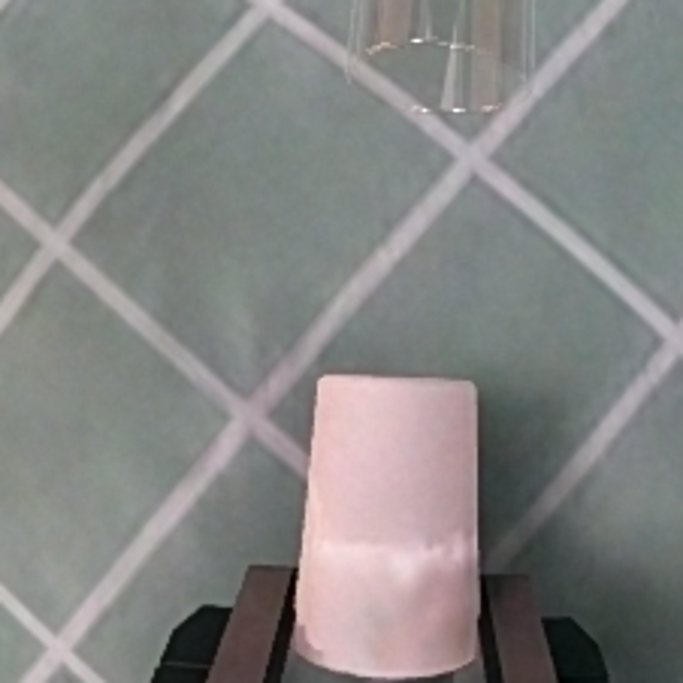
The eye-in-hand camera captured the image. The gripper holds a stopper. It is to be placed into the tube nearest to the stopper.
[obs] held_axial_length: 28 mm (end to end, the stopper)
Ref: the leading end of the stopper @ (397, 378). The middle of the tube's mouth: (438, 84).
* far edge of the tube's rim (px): (436, 113)
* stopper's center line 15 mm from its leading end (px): (391, 525)
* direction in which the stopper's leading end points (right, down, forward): [0.04, -1.00, -0.02]
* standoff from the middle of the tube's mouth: 31.3 mm
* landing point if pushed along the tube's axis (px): (421, 84)
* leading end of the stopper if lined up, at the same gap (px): (415, 379)
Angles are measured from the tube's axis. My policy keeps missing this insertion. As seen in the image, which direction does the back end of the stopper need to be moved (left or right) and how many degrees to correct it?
Left, 3 degrees
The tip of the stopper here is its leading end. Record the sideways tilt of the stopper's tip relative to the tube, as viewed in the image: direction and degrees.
Left, 3°
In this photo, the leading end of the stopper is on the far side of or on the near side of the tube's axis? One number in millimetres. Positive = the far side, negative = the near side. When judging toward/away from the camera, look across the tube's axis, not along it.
0.3
